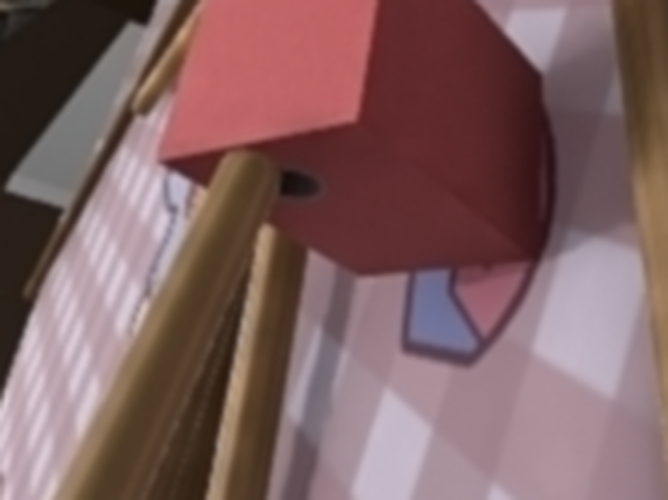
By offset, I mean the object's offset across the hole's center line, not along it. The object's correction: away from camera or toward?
Away from the camera.
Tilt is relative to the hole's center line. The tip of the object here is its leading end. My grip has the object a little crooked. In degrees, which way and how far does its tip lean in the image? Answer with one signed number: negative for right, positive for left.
-11°
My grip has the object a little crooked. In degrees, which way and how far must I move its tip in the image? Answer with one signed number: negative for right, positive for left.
11°
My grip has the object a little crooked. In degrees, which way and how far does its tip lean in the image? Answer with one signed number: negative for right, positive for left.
-11°
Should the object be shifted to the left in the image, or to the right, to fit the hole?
It should be shifted to the right.
